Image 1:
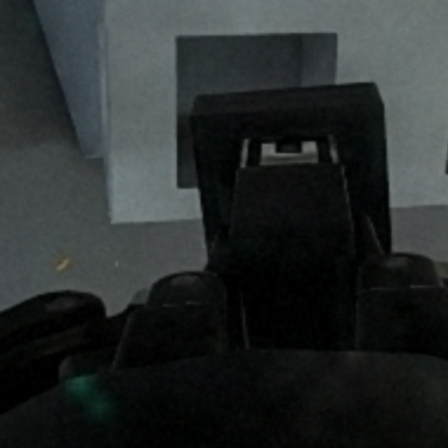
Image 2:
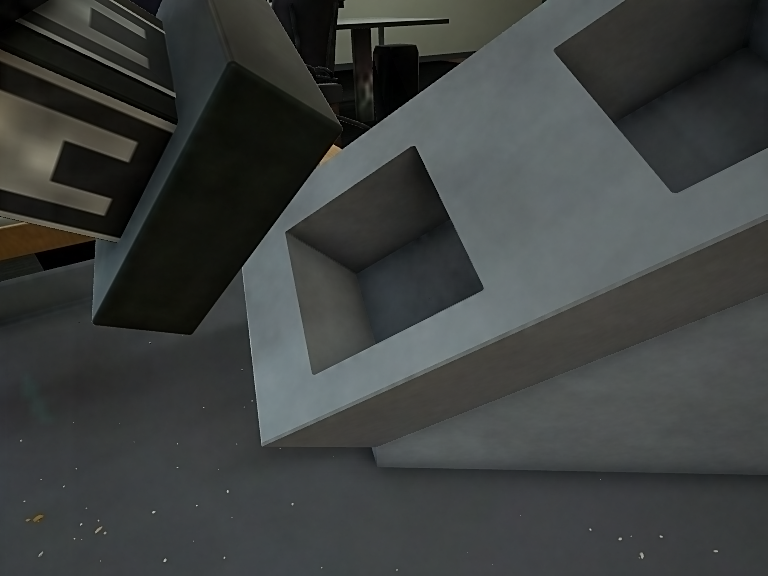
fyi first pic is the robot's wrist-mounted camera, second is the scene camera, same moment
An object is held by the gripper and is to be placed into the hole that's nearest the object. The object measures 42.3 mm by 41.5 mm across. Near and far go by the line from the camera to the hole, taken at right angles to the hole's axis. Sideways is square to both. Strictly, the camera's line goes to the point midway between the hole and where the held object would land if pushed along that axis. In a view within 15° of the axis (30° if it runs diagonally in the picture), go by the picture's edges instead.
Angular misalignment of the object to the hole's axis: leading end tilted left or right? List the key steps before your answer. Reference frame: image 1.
Leading end at (293, 170)
50 mm back along its center line: (294, 286)
If it were straight, that would be at (360, 284)
The difference has a component of 58.2 px left
At about 5.53 px/mm, that's 58.2 / 5.53 = 10.5 mm
Its tail end leans asin(10.5 / 50) = 12° that way, so its leading end points right
So: right
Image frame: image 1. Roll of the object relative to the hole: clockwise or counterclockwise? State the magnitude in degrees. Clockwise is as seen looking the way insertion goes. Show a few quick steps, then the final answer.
Across its leading end, its midline runs from (204, 176) to (384, 164)
Matched to the hole, that would run from (203, 166) to (384, 175)
So it's rolled about 7° counterclockwise
So: counterclockwise, 7°
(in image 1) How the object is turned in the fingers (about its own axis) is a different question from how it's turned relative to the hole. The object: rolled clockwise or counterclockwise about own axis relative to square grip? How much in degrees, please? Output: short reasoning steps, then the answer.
Across its leading end, its midline runs from (204, 176) to (384, 164)
Square in the fingers, that would run from (204, 178) to (384, 162)
So it's rolled about 1° clockwise
So: clockwise, 1°
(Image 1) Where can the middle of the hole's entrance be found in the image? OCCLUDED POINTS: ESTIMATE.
(256, 112)
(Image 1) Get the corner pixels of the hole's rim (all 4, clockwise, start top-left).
(175, 36), (341, 31), (329, 180), (175, 189)
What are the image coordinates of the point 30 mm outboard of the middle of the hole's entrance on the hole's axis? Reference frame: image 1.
(282, 155)
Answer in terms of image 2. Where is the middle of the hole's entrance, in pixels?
(366, 255)
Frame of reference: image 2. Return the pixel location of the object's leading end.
(234, 162)
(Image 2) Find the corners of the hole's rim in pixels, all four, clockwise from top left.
(284, 232), (417, 141), (483, 290), (311, 376)
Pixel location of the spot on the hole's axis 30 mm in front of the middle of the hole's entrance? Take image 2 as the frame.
(277, 194)
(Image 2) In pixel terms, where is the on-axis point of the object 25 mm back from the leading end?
(43, 83)
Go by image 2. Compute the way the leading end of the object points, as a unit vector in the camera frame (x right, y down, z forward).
[0.69, 0.18, 0.70]
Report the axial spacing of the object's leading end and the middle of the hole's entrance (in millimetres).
40.0 mm
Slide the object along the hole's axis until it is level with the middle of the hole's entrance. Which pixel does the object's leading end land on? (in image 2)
(366, 253)
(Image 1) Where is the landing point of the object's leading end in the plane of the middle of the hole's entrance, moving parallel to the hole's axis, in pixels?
(257, 111)
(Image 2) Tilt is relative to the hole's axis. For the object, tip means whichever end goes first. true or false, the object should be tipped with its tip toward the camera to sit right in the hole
false
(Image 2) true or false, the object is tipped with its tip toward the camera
true
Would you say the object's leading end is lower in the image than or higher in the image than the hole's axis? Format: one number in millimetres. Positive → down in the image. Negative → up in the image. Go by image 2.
-0.4
